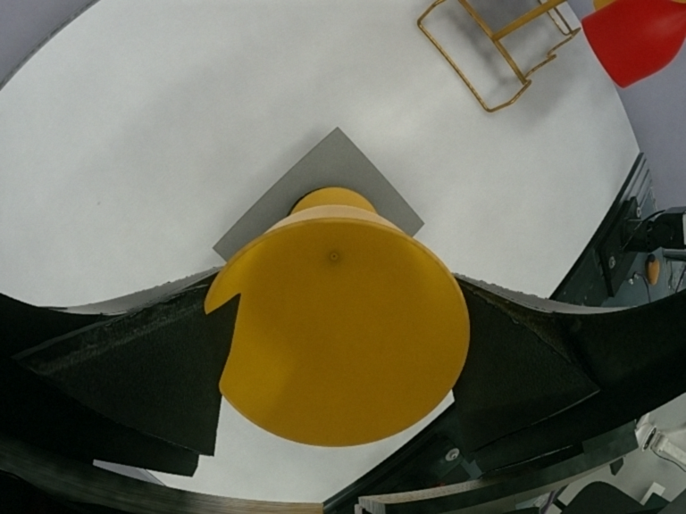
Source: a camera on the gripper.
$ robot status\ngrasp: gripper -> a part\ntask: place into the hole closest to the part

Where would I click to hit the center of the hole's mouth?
(330, 235)
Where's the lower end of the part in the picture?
(334, 235)
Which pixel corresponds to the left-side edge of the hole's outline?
(282, 235)
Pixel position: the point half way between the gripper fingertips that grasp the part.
(332, 262)
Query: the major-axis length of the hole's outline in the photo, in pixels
95
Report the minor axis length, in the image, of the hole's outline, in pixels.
93
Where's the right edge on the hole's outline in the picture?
(375, 235)
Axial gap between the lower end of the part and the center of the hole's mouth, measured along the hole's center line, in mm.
Can't tell exactly when looking along the axis: probably 6 to 34 mm. A look from the side would help.
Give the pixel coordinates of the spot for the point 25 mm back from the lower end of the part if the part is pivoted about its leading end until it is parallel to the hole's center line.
(342, 235)
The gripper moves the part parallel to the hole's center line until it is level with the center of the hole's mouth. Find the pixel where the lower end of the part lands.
(329, 235)
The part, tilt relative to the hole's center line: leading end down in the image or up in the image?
up
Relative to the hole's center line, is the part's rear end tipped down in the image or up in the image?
down
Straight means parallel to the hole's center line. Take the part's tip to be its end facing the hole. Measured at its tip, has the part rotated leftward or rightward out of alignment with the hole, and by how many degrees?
Rightward, 13°
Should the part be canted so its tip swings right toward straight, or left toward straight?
Left
